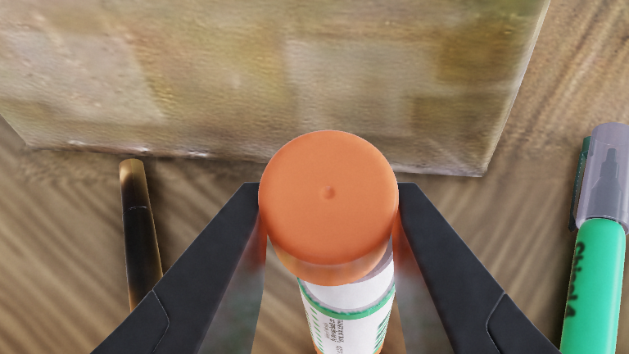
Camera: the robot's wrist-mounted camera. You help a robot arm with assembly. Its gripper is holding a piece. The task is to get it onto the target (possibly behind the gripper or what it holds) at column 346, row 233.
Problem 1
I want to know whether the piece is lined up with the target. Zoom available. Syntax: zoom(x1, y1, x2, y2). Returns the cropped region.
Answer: zoom(170, 90, 420, 340)
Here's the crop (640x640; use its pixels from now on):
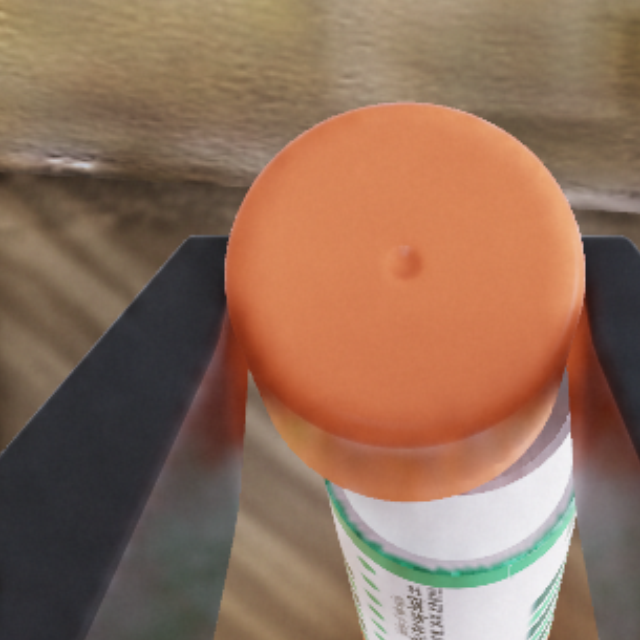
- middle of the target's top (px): (452, 366)
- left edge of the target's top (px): (317, 372)
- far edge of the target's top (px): (446, 246)
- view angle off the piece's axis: 15°
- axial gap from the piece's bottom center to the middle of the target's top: 3.0 mm
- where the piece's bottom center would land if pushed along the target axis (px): (409, 362)

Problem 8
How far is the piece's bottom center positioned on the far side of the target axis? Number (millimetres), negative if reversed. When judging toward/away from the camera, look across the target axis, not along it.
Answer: 0.5

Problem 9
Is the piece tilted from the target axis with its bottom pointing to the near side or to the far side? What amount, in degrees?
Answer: 8° to the far side

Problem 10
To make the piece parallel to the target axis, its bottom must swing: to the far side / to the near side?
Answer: near side
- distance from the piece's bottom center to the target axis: 3.6 mm
